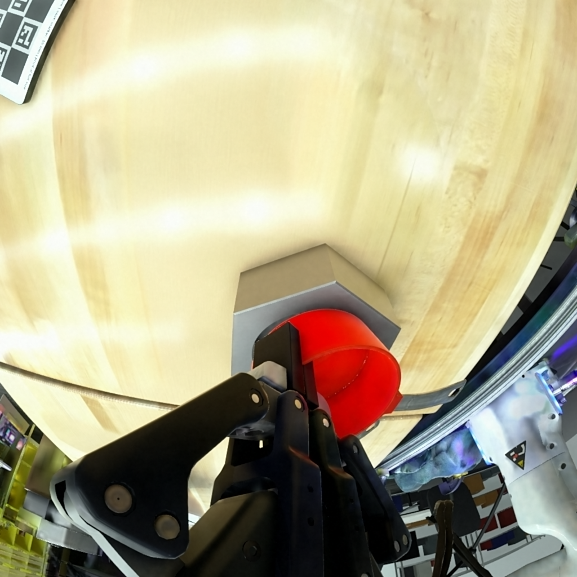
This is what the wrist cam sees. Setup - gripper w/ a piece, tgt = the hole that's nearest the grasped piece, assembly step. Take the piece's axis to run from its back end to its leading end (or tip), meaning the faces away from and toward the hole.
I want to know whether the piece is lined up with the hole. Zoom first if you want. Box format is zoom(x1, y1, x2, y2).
zoom(190, 240, 440, 490)
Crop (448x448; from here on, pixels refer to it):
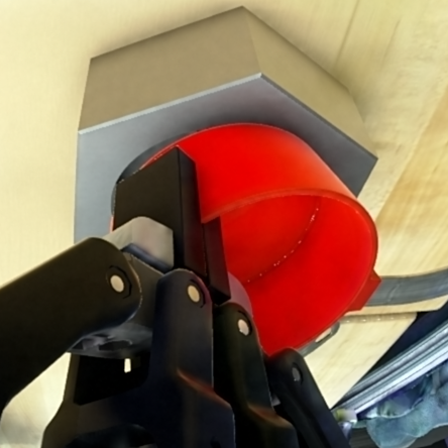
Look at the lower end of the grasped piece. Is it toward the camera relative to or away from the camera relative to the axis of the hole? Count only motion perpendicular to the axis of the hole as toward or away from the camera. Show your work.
Leading end at (220, 216), hole at (219, 208)
Gap along the axis ≈ 9.1 mm
Pushed straight in, it lands at (218, 194)
Its miss has a component of 13.4 px toward the camera
Scale that way ≈ 1.95 px/mm
Offset = 13.4 / 1.95 = 6.9 mm
=> toward
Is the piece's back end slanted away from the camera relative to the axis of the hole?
no
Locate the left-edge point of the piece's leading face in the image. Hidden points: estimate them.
(113, 244)
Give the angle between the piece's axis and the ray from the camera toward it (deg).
45°
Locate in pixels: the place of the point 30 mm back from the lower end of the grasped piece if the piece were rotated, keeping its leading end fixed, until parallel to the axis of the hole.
(229, 297)
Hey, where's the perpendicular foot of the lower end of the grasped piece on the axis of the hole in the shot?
(221, 229)
